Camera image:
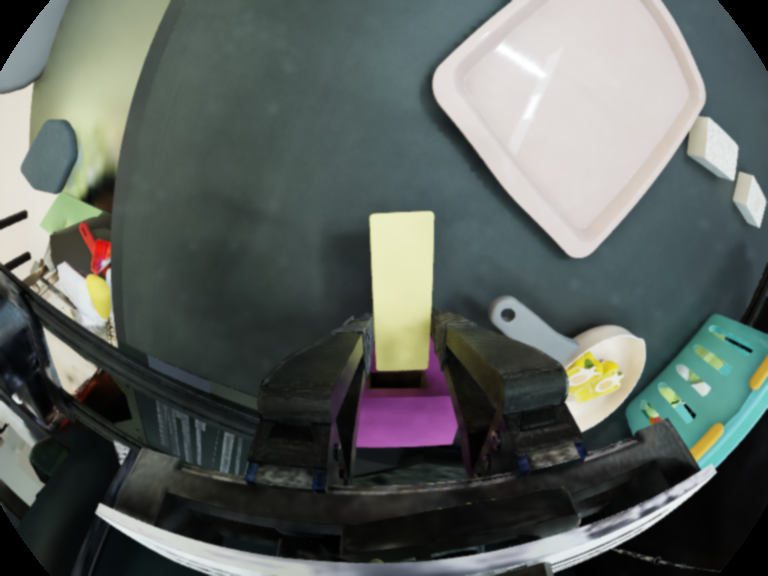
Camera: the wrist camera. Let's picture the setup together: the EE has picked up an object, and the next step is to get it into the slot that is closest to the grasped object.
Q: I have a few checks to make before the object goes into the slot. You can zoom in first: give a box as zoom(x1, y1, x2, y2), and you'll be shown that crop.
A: zoom(260, 140, 570, 450)
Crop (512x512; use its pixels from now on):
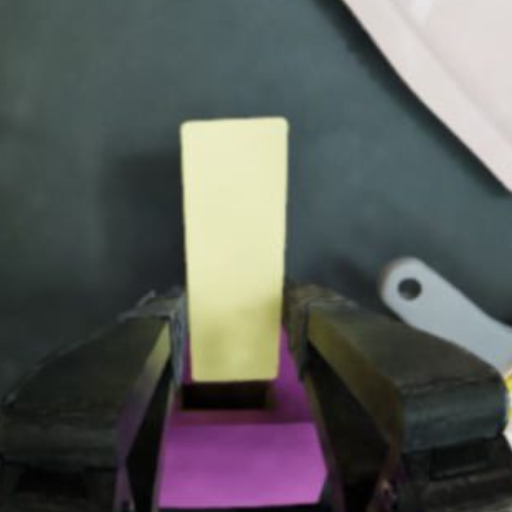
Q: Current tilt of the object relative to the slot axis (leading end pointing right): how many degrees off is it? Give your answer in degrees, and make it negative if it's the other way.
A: 4
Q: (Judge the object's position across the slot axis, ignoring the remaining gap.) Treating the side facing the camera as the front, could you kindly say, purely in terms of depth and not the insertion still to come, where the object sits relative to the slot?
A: Behind it
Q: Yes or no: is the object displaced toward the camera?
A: No
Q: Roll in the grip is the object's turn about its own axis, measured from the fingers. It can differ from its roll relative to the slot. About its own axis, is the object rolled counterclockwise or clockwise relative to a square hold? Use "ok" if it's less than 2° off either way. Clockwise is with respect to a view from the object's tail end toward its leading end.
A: ok
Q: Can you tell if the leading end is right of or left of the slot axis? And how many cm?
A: 0.2 cm right
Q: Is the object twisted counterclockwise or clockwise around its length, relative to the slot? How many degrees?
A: 2° clockwise
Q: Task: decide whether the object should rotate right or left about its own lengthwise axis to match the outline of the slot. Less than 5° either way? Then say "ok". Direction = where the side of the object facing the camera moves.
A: ok
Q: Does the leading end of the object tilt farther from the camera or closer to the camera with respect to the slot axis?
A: Closer
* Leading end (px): (234, 373)
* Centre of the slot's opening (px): (226, 396)
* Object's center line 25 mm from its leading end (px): (234, 300)
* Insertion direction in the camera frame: [-0.03, 0.90, 0.43]
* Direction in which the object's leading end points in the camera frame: [0.03, 0.94, 0.34]
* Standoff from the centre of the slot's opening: 0.9 cm
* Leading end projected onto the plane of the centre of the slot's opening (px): (232, 393)
